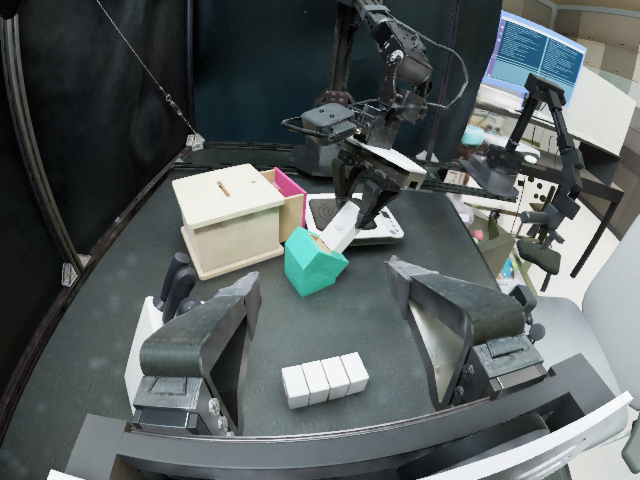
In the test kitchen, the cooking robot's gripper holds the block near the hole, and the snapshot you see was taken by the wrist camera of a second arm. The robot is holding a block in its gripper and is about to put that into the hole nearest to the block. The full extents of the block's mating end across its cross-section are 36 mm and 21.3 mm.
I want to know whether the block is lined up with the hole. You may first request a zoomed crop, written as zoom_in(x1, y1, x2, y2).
zoom_in(270, 190, 370, 290)
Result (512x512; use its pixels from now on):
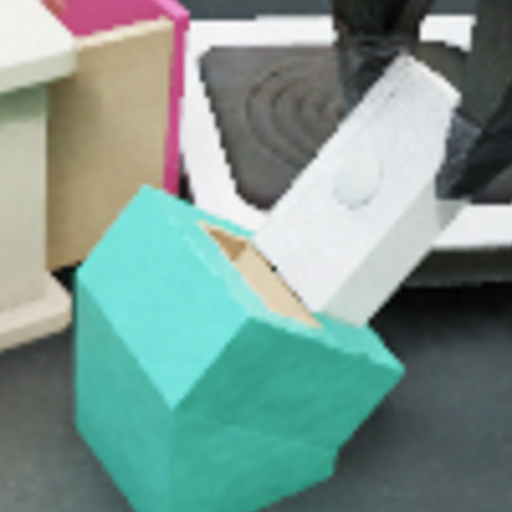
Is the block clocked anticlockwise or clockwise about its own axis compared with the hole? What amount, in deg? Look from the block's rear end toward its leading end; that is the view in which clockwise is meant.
Clockwise, 1 degree
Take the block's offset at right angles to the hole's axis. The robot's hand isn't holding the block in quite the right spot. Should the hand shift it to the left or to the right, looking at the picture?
It should shift it to the left.
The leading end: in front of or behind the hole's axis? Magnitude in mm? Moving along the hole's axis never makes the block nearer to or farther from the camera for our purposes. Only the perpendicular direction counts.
Hard to tell from this view: probably between 3 mm behind and 27 mm behind. I'd look again from closer, or from another side.
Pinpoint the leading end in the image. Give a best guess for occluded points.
(303, 285)
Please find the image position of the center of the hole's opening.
(259, 273)
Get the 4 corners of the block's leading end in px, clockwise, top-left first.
(250, 238), (293, 257), (356, 332), (313, 315)
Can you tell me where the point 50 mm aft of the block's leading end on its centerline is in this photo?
(413, 154)
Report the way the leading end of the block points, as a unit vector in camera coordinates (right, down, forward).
[-0.62, 0.75, 0.25]
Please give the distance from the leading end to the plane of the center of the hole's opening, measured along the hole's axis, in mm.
1 mm
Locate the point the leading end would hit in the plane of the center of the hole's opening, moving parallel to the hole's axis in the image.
(300, 288)
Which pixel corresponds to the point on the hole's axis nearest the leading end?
(262, 270)
